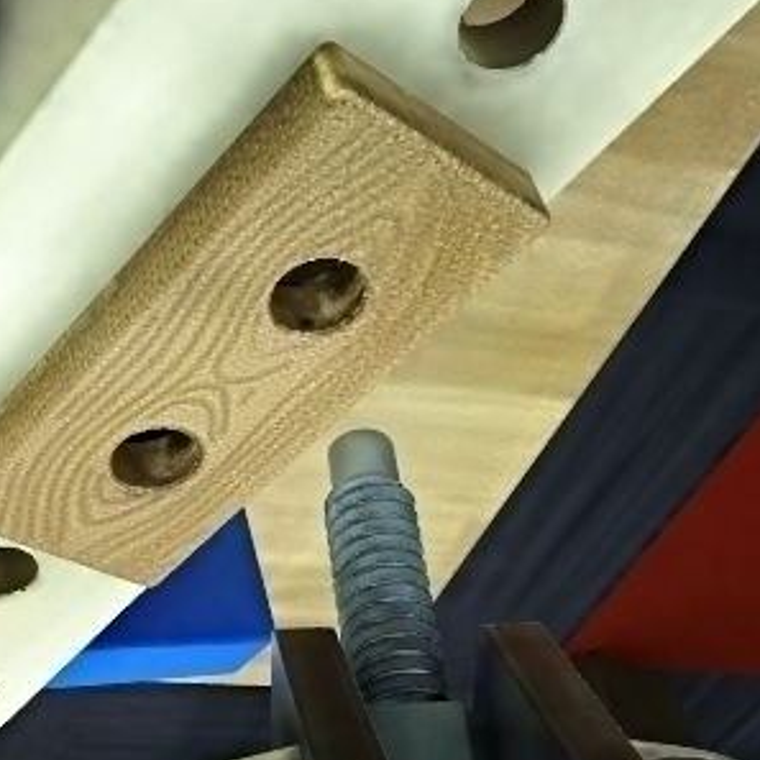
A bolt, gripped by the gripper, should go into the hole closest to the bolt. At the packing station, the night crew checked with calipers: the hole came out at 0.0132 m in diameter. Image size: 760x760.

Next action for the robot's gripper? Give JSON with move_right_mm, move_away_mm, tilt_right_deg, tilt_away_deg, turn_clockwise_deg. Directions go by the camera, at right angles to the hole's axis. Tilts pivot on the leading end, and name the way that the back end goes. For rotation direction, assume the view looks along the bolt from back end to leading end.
{"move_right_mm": 0.9, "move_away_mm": -1.8, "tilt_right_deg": 7, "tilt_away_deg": 1, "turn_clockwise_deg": 0}
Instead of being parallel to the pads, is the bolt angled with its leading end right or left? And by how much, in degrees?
0°
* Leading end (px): (360,448)
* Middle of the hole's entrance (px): (318,298)
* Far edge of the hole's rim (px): (328,330)
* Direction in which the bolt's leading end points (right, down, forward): [-0.06, -0.82, 0.57]
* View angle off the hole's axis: 45°
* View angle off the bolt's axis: 50°
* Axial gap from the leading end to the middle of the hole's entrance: 25.7 mm
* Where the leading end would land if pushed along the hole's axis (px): (315,309)
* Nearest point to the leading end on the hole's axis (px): (363,437)
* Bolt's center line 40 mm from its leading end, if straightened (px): (445,714)
